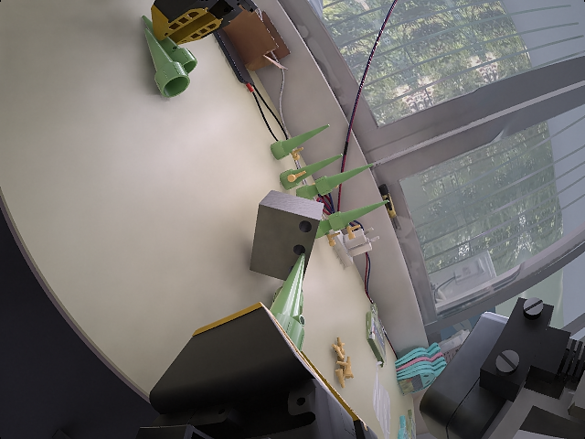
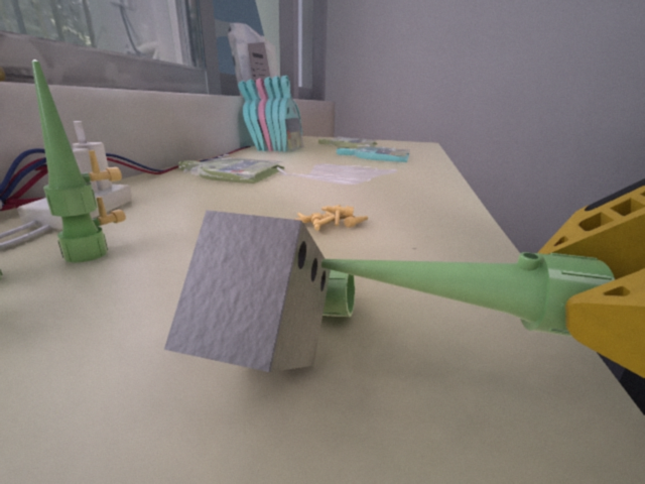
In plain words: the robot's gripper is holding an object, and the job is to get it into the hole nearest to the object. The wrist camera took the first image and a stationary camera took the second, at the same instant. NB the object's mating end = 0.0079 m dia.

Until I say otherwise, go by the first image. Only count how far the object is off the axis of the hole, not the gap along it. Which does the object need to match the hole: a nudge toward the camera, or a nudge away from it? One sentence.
It needs a nudge toward the camera.

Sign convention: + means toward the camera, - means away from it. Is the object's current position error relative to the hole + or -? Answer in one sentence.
The error is -.

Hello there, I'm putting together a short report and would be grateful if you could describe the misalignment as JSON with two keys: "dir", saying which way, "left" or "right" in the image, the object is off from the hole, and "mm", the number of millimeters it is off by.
{"dir": "right", "mm": 4.0}

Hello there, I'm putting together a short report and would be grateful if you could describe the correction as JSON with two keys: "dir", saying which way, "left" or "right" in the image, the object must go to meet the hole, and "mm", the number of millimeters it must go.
{"dir": "left", "mm": 4.0}

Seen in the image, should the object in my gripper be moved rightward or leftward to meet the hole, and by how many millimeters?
Leftward, 4.0 mm
